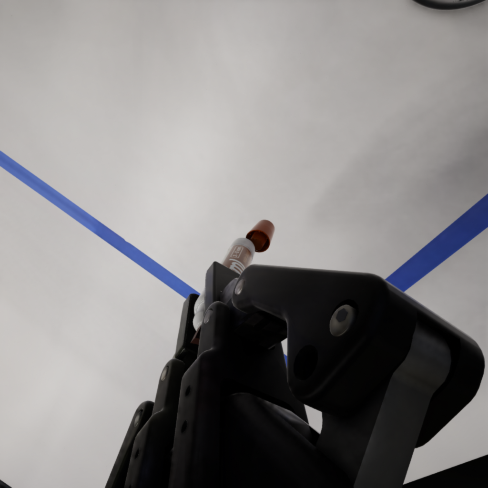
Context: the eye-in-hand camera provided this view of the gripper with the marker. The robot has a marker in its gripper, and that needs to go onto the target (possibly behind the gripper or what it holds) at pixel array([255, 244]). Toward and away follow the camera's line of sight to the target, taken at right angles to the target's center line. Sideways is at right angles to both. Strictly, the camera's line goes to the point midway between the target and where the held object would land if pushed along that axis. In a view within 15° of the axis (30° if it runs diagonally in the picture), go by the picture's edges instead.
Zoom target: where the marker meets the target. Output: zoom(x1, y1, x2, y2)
zoom(190, 200, 290, 300)
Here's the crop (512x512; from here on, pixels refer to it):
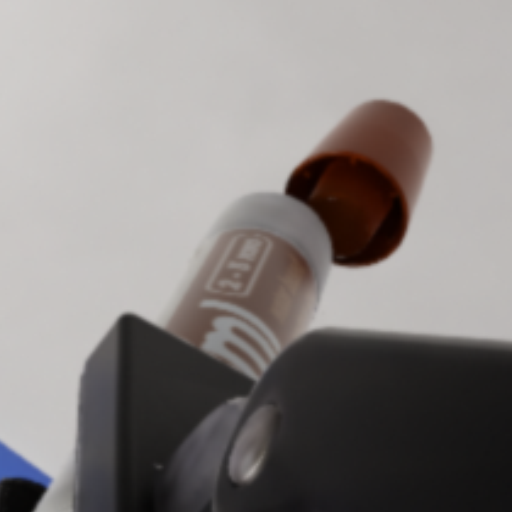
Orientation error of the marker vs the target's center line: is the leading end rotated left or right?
left
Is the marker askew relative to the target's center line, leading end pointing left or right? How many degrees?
3° left
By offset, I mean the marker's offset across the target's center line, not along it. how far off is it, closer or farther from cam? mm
farther, 6.8 mm
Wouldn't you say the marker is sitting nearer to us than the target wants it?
No
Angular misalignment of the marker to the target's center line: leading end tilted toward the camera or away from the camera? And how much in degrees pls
14° away
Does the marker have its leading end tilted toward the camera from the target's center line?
no
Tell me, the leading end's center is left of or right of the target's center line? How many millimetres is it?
5.7 mm left
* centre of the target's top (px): [334, 227]
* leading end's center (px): [269, 252]
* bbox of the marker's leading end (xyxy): [206, 190, 332, 312]
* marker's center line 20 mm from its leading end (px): [246, 300]
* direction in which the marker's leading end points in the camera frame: [0.14, -0.28, 0.95]
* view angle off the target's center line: 32°
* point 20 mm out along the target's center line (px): [291, 298]
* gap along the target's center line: 3.7 mm
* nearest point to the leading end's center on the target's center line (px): [327, 239]
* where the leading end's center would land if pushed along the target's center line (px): [277, 240]
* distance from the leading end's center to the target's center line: 8.9 mm
